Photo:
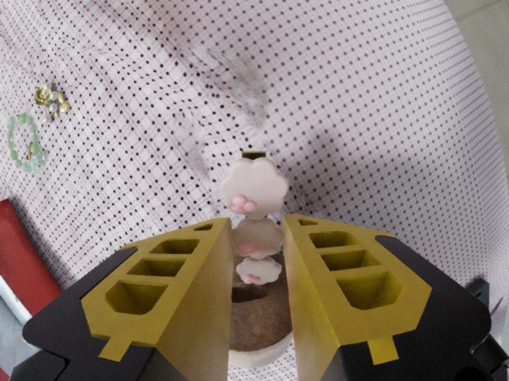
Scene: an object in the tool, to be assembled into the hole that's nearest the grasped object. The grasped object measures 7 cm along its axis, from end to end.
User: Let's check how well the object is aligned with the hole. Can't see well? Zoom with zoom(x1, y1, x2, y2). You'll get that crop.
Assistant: zoom(170, 170, 340, 340)
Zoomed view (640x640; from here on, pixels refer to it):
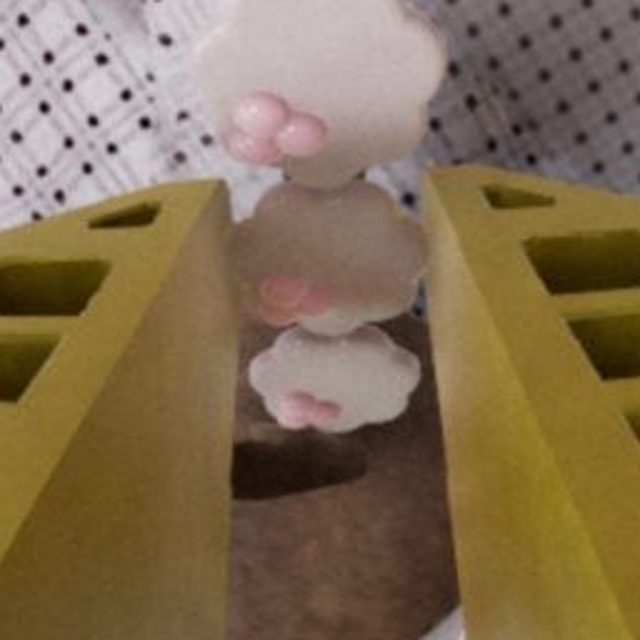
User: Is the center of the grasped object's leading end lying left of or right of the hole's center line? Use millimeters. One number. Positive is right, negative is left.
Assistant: 7.6
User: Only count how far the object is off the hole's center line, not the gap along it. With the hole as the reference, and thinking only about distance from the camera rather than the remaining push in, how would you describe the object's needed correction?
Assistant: Closer to the camera
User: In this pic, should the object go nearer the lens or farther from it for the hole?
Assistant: Nearer
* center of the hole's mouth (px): [278, 461]
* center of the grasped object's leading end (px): [337, 425]
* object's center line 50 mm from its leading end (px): [324, 144]
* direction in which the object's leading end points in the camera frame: [0.04, 0.74, 0.67]
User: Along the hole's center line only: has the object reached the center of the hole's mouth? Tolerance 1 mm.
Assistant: no
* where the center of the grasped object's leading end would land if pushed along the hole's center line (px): [338, 435]
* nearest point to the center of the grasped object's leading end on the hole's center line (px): [276, 452]
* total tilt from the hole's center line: 0 degrees
